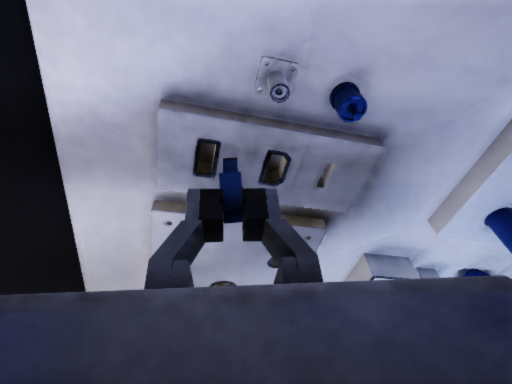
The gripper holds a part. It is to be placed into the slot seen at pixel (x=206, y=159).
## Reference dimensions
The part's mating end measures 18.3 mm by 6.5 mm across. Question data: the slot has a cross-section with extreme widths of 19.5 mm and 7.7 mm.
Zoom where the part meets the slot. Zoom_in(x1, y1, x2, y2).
zoom_in(180, 110, 330, 260)
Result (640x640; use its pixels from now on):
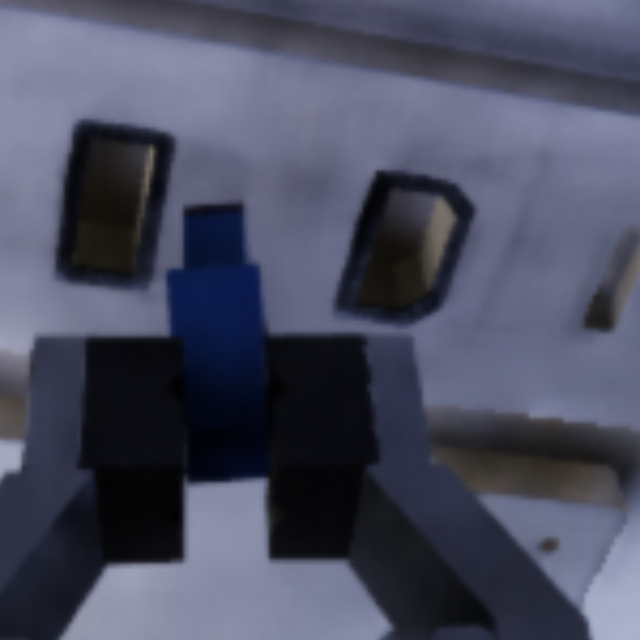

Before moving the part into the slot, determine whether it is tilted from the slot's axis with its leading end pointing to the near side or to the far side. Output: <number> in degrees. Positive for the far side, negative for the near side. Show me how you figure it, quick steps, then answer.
If it were straight, the part would be seen about 37° from end-on
It's seen about 47° from end-on
Its back end leans 47 - 37 = 10° to the far side, so its leading end points to the near side
=> -10

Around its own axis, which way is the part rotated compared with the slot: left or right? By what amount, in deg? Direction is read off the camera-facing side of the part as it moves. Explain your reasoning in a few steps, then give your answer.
Across its leading end, its midline runs from (193, 264) to (251, 260)
Matched to the slot, that would run from (193, 259) to (250, 265)
So it's rolled about 16° left
=> 16° left

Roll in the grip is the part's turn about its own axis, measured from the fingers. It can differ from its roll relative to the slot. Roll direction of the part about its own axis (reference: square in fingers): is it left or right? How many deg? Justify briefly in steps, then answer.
Across its leading end, its midline runs from (193, 264) to (251, 260)
Square in the fingers, that would run from (193, 262) to (251, 262)
So it's rolled about 7° left
=> 7° left

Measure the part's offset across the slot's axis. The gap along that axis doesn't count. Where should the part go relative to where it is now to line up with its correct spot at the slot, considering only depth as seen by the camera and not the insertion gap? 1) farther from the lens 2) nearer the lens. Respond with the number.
1

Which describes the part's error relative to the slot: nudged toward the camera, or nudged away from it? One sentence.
It's nudged toward the camera.

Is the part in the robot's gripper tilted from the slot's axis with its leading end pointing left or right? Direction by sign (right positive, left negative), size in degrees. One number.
-1

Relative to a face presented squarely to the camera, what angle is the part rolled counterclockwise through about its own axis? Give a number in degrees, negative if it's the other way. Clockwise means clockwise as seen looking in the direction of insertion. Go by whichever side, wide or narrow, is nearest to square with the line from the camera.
5
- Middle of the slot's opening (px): (112, 209)
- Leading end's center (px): (222, 262)
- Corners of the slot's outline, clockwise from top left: (90, 136), (156, 147), (133, 276), (71, 268)
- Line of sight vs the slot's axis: 35°
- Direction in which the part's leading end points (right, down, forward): [-0.06, -0.77, 0.63]
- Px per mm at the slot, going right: 8.4
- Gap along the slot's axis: 13.4 mm
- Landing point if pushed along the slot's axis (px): (220, 194)
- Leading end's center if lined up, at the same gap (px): (107, 278)
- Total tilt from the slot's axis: 9°
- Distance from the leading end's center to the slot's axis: 13.2 mm
